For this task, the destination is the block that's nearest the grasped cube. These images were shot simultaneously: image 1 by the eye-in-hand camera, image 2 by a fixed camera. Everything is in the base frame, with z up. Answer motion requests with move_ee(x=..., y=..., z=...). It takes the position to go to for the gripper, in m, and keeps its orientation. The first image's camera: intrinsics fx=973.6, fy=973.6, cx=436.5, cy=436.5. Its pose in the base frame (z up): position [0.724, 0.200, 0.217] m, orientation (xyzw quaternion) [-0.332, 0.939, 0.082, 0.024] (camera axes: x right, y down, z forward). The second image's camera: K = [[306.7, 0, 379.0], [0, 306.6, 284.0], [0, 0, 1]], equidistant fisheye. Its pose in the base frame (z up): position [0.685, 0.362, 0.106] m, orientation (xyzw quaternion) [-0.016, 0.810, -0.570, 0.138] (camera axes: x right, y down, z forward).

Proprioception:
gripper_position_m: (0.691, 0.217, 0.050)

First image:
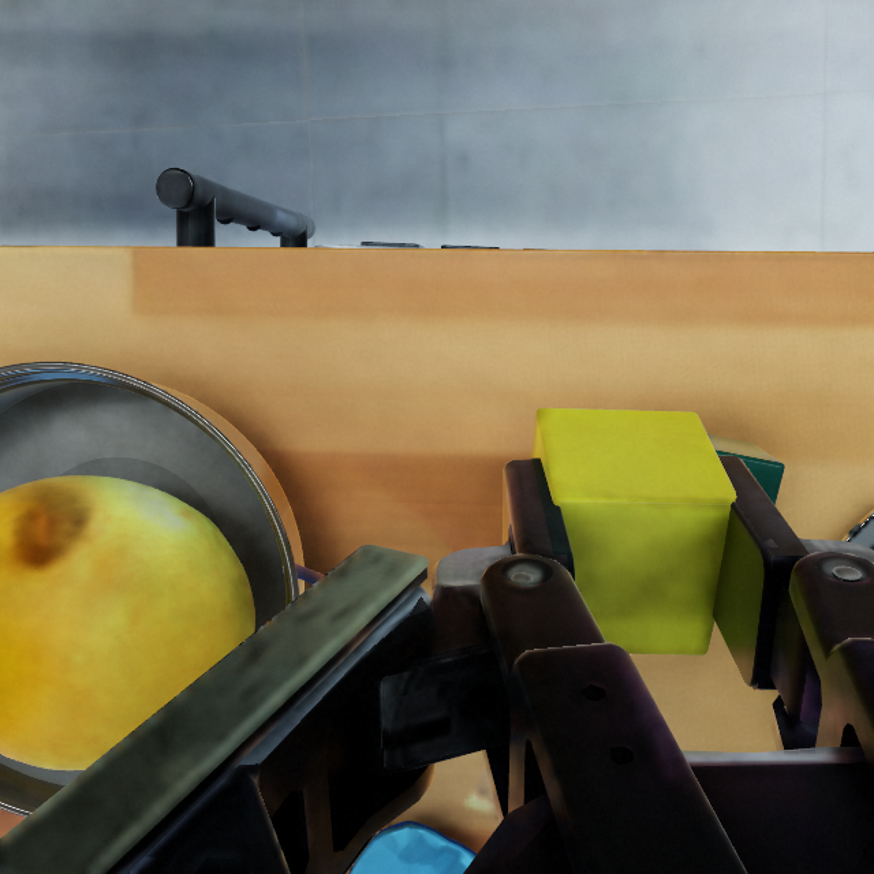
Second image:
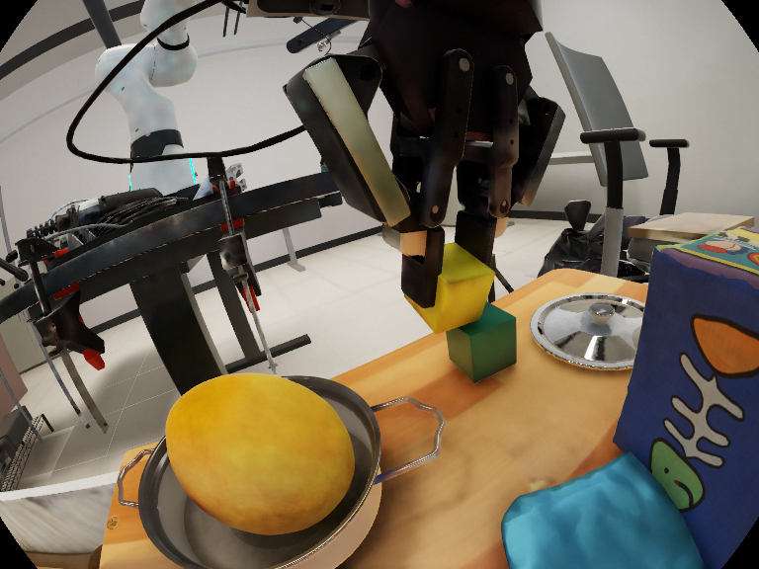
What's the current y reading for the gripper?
0.217

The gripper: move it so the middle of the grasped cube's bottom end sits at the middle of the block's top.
move_ee(x=0.672, y=0.214, z=0.041)
